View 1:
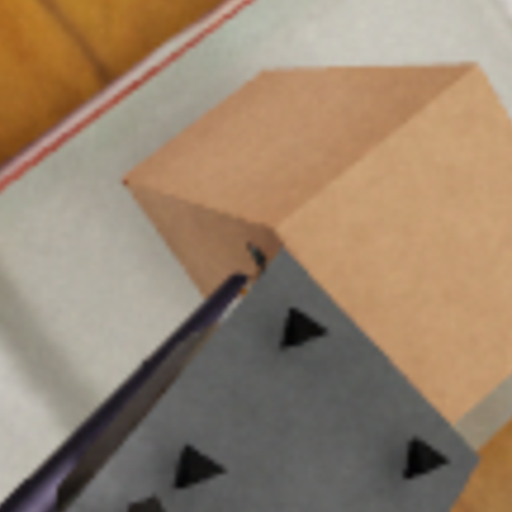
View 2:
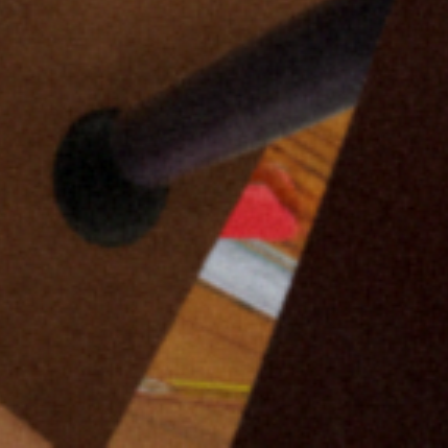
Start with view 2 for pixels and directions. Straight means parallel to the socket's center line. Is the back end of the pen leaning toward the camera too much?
Yes
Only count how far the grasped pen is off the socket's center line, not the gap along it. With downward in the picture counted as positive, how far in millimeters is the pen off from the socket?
-2 mm
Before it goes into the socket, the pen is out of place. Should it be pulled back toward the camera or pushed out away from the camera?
Pulled back
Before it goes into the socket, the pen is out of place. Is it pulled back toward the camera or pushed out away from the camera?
Pushed out
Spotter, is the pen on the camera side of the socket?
No
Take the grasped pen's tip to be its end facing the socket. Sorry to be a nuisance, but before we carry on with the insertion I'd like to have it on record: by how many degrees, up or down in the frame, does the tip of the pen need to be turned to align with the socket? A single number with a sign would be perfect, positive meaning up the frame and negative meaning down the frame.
+4.4°
